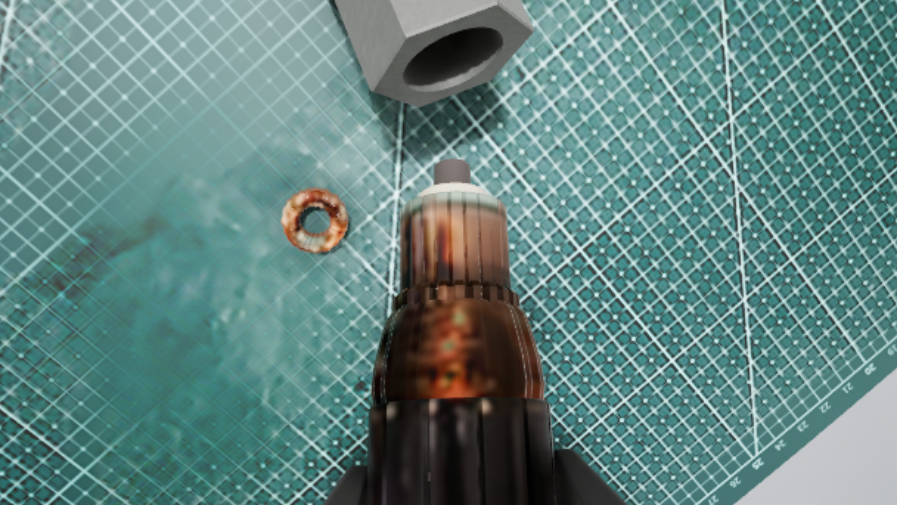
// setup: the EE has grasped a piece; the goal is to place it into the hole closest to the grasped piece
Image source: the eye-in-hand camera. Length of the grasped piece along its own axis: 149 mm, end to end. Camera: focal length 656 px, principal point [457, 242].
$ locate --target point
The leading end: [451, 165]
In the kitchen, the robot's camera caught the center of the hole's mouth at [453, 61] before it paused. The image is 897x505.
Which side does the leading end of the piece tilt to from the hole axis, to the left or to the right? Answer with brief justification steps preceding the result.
Leading end at [451, 165]
50 mm back along its center line: [460, 448]
If it were straight, that would be at [559, 426]
The difference has a component of 95.6 px to the left
At about 6.02 px/mm, that's 95.6 / 6.02 = 15.9 mm
Its tail end leans asin(15.9 / 50) = 19° that way, so its leading end points to the right
So: right
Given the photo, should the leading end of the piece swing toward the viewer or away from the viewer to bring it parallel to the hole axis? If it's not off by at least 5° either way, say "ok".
toward
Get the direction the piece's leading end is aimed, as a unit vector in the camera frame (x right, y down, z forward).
[-0.03, -0.95, 0.31]
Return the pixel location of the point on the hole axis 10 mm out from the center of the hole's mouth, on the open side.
[473, 106]
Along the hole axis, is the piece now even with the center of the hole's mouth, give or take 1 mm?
no
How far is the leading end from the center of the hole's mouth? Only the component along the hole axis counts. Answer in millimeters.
19.2 mm
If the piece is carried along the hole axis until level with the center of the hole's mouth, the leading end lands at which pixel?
[415, 76]
